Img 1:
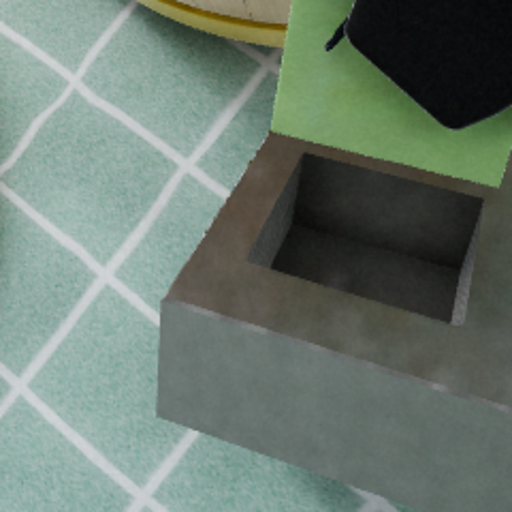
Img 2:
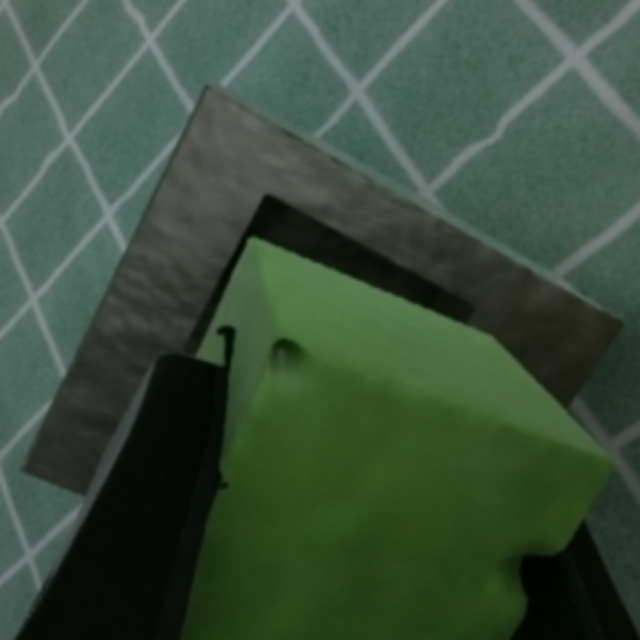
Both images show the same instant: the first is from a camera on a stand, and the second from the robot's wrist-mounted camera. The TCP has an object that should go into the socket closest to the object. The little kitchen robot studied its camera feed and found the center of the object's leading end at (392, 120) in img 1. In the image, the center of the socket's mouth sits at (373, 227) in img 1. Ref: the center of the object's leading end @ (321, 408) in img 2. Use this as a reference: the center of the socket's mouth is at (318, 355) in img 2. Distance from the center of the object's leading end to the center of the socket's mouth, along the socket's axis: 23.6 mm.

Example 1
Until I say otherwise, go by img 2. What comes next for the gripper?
Tilt the object's tail end 6.7° left and 4.3° to the near side, pivoting on its leading end. Twist it 3.7° clockwise, as seen from its tail end. Shift the object 1.6 mm to the far side. Then guide it straight in.

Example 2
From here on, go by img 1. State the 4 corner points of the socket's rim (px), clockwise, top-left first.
(303, 150), (484, 199), (464, 328), (243, 261)

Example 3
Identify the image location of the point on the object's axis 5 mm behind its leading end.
(399, 92)

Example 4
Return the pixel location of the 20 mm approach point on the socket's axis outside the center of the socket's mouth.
(395, 135)

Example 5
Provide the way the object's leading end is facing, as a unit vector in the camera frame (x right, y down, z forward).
[-0.14, 0.88, 0.45]

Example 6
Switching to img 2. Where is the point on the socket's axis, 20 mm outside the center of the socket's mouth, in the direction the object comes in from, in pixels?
(326, 407)

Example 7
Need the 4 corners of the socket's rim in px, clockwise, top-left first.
(264, 191), (479, 307), (363, 495), (154, 403)

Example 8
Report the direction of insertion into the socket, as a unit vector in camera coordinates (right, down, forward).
[-0.12, -0.32, 0.94]

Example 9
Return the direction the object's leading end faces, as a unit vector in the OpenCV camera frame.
[-0.24, -0.37, 0.90]

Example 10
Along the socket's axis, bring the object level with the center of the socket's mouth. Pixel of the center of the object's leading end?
(313, 346)

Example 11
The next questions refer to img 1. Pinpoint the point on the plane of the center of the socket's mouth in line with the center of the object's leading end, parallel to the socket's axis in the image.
(366, 230)
